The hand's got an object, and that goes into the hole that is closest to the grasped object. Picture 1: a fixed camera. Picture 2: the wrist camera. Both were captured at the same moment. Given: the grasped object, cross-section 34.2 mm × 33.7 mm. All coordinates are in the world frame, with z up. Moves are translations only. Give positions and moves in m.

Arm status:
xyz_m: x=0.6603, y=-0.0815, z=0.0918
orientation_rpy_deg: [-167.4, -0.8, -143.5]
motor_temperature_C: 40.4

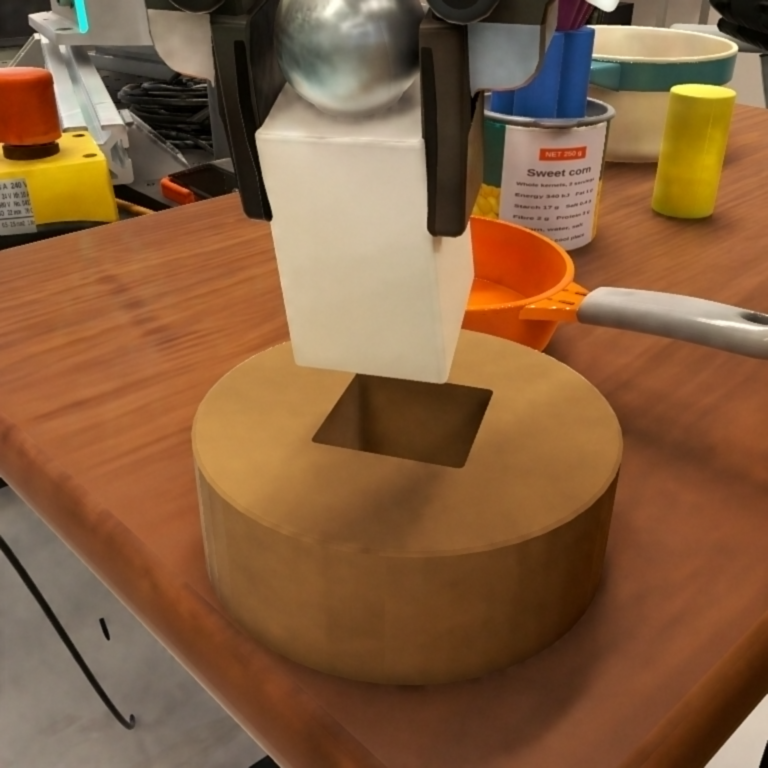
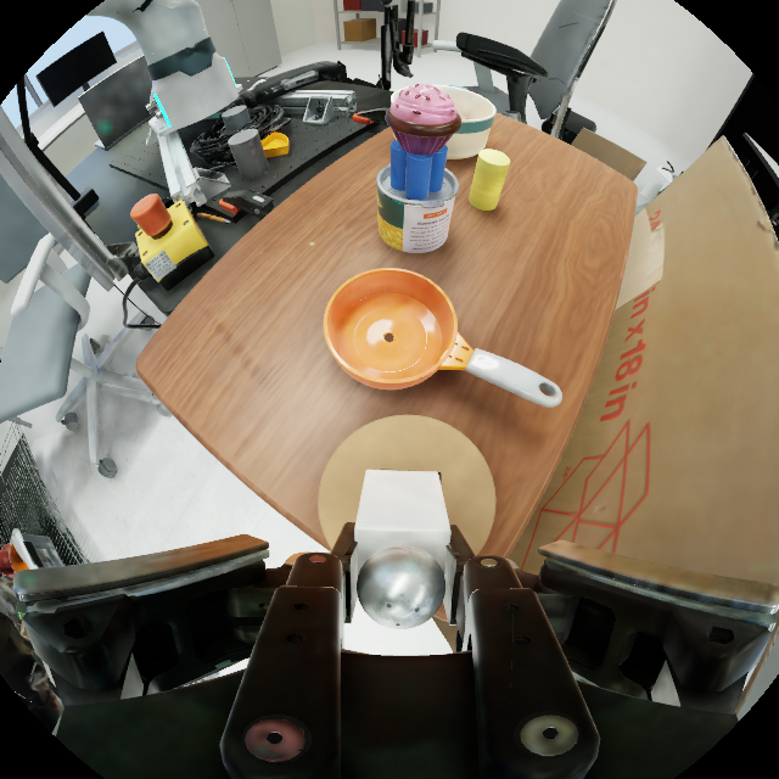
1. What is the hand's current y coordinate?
-0.0815 m

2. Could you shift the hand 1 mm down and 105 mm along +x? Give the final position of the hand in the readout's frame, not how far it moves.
x=0.7653, y=-0.0815, z=0.0908
